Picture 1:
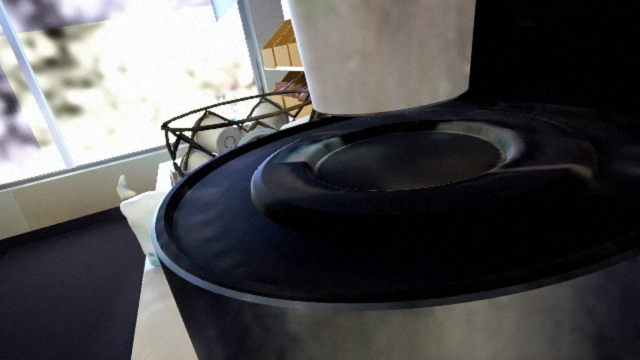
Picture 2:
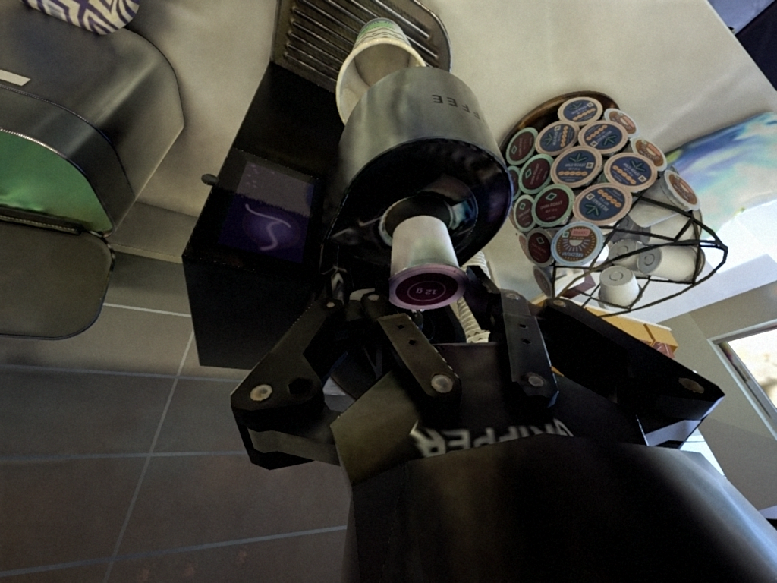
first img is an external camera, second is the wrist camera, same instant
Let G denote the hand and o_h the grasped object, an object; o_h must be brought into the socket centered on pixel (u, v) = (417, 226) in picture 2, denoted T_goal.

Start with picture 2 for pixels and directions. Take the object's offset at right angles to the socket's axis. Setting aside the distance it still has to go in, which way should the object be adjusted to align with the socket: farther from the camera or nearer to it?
Farther
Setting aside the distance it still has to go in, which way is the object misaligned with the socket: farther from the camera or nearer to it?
Nearer
